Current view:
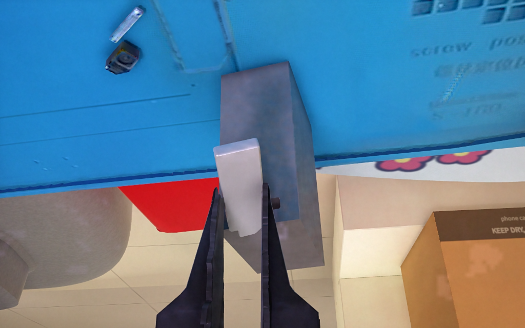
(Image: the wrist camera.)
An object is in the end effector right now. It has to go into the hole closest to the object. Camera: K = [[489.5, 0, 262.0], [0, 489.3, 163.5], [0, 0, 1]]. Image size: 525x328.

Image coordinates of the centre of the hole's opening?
(261, 205)
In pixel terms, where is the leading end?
(248, 231)
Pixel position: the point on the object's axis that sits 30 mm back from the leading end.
(239, 167)
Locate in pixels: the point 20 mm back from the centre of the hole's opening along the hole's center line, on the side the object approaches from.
(242, 175)
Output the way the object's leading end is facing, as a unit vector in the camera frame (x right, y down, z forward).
[0.05, 0.64, 0.76]
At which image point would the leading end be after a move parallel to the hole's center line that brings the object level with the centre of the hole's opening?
(252, 235)
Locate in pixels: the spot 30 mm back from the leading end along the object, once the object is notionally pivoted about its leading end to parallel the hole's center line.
(213, 186)
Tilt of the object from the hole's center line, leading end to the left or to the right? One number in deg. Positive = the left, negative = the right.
+12
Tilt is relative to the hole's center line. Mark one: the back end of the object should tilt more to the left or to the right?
left
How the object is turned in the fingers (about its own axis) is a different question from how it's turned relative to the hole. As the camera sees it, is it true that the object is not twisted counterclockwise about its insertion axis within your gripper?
No
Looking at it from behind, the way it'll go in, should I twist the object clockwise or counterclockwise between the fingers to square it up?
clockwise
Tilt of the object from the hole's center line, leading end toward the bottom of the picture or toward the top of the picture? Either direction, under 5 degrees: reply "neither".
down
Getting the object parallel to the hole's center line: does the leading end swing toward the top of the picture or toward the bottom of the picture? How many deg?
up, 10 degrees
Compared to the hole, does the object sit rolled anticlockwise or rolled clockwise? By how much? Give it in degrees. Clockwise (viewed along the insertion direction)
anticlockwise, 14 degrees
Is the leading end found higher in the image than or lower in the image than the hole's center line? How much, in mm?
lower, 9.9 mm
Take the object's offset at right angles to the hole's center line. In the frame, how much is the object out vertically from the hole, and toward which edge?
9.9 mm, toward the bottom edge
